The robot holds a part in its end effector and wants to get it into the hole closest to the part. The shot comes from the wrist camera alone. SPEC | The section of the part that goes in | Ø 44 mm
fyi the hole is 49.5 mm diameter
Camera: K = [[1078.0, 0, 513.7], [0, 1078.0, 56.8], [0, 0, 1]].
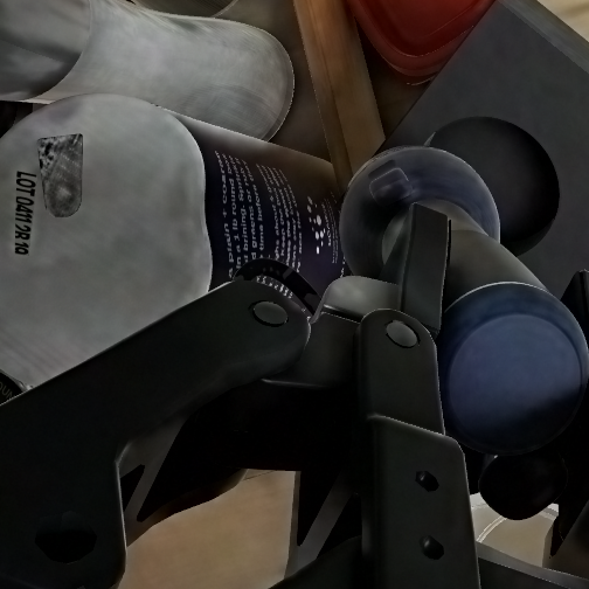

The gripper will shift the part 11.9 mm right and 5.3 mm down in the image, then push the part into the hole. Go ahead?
Not yet. Tilt the part's back end 22° left and 12° down in the image, pivoting on its leading end. Then make that move, and guide it straight in.
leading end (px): (412, 217)
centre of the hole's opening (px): (484, 189)
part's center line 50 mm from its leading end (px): (432, 250)
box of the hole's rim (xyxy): [412, 116, 559, 261]
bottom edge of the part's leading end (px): (415, 290)
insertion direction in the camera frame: [0.20, -0.22, 0.95]
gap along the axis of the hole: 40.7 mm
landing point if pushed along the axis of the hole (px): (448, 172)
